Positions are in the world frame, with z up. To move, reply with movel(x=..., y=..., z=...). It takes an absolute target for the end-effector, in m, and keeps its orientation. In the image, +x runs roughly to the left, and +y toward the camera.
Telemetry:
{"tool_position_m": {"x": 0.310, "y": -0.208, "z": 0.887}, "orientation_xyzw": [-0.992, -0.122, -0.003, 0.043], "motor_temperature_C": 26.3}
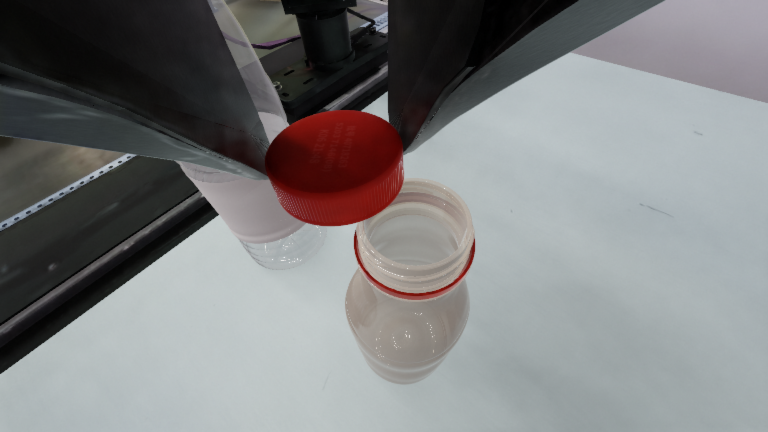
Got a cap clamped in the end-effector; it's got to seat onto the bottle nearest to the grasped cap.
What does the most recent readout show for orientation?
[-0.992, -0.122, -0.003, 0.043]
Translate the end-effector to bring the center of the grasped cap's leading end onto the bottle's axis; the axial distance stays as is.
movel(x=0.287, y=-0.195, z=0.887)
